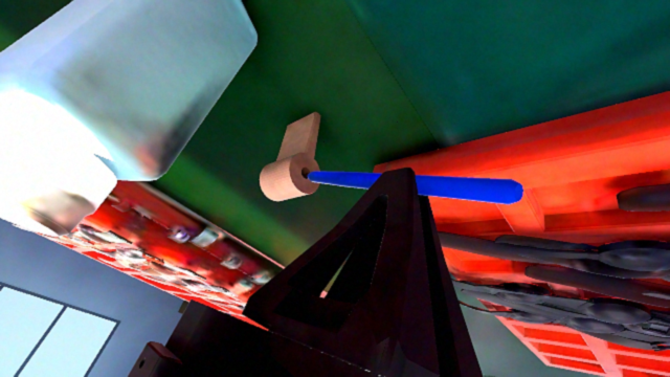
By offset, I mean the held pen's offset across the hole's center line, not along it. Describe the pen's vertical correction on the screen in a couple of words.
Move it up
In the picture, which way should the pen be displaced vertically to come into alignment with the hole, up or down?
Up
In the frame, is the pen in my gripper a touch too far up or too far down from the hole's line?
down
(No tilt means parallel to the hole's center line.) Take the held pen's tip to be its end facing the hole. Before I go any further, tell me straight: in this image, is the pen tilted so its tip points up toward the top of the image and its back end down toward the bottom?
Yes
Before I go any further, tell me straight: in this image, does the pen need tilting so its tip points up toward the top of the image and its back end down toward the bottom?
No
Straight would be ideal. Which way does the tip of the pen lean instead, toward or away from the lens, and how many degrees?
Away from the lens, 15.1°
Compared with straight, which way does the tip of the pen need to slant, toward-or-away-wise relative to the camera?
Toward the camera
